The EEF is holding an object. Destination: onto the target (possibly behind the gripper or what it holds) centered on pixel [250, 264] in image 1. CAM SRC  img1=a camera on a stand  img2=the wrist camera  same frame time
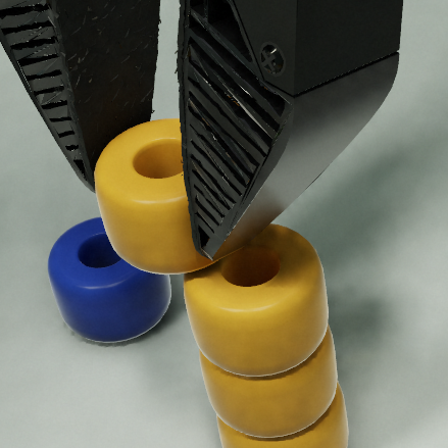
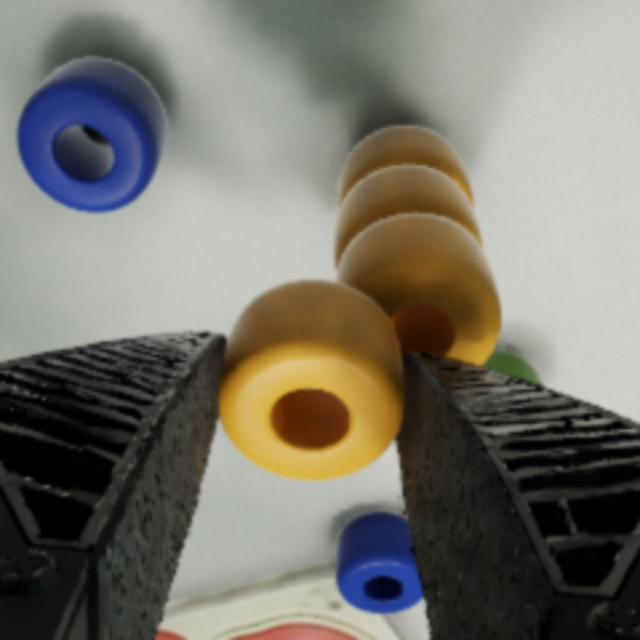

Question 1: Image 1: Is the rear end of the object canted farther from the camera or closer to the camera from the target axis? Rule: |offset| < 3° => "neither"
neither
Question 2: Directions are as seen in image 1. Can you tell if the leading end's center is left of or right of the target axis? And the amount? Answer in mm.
12.5 mm left
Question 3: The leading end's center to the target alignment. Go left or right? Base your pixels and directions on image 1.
Right
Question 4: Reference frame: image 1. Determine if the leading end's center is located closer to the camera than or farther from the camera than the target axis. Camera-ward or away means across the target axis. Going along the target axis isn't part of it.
Farther
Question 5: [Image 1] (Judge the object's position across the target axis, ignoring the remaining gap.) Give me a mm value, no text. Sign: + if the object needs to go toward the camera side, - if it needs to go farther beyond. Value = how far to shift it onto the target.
11.9
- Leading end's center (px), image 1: [179, 232]
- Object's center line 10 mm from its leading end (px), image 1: [170, 194]
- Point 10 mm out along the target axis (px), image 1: [243, 226]
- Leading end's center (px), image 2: [313, 343]
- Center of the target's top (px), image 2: [419, 336]
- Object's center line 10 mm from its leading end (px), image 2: [311, 381]
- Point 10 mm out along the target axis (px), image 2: [424, 374]
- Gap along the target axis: 1.1 mm
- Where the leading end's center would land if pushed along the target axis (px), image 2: [313, 339]
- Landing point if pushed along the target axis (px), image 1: [180, 236]
